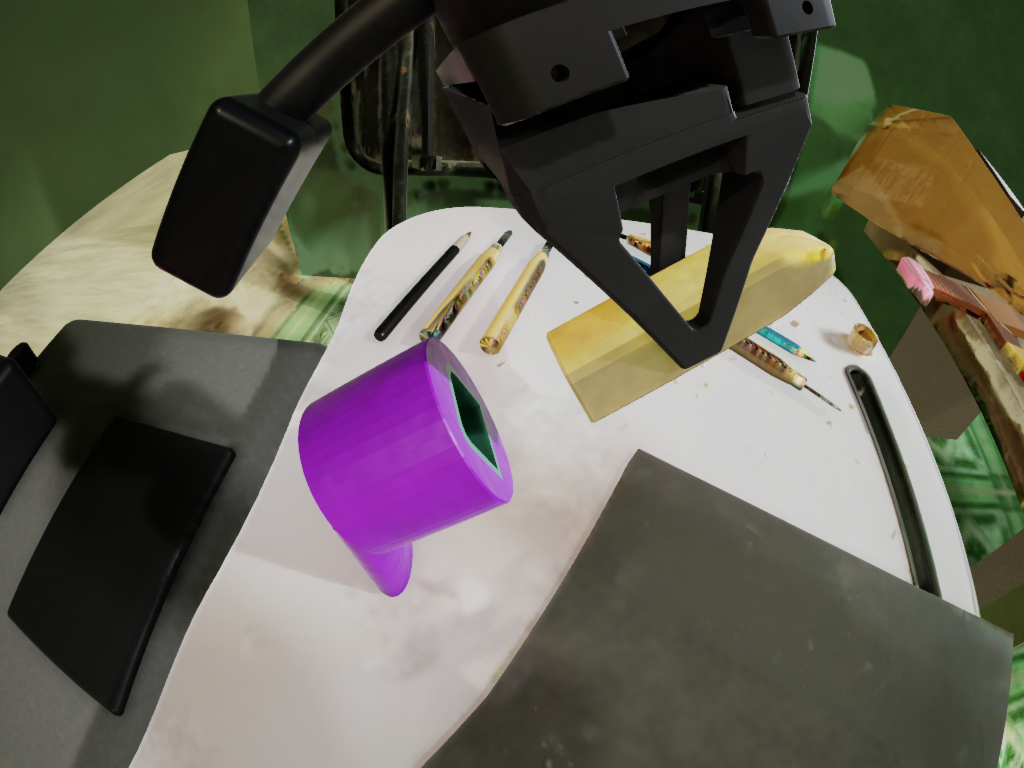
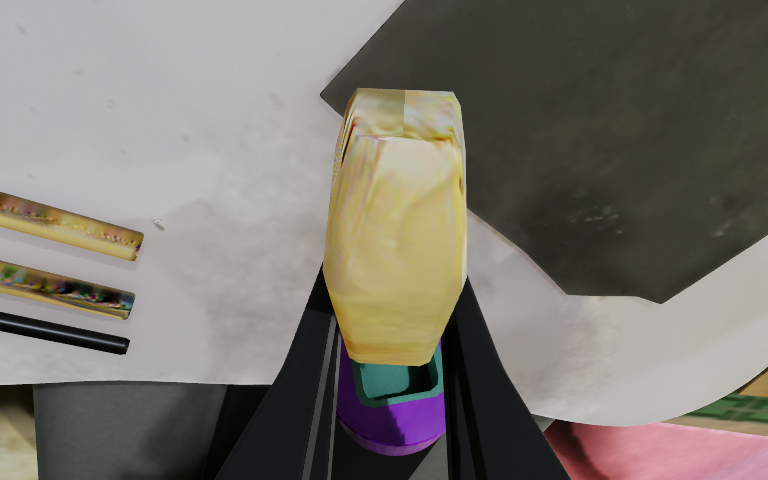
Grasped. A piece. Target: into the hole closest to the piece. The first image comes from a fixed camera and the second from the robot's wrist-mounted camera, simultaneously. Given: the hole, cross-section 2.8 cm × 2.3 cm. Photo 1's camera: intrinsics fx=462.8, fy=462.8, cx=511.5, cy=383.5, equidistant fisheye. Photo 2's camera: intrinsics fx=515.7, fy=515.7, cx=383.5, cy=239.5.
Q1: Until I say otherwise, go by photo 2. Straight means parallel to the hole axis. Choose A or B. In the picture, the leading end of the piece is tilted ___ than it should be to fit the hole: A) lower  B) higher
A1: B
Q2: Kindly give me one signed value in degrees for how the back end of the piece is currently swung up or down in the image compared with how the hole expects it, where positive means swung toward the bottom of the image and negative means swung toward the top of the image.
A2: +3°
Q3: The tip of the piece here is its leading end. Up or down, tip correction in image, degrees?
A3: Down 3°
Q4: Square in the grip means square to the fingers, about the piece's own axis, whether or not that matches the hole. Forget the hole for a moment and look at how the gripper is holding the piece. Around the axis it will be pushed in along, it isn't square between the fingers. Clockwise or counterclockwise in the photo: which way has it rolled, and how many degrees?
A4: clockwise, 2 degrees
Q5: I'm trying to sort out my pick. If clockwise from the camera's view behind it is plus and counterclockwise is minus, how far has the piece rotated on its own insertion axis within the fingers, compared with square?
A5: 2°
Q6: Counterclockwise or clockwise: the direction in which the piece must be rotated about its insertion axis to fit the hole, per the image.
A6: counterclockwise
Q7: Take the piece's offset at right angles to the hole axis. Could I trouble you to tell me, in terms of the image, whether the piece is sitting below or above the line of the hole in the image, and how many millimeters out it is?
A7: Above, 3.5 mm
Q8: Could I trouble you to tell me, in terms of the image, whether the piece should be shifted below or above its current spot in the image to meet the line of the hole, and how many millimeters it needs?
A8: Below, 3.5 mm
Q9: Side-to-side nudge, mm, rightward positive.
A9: 3.1 mm
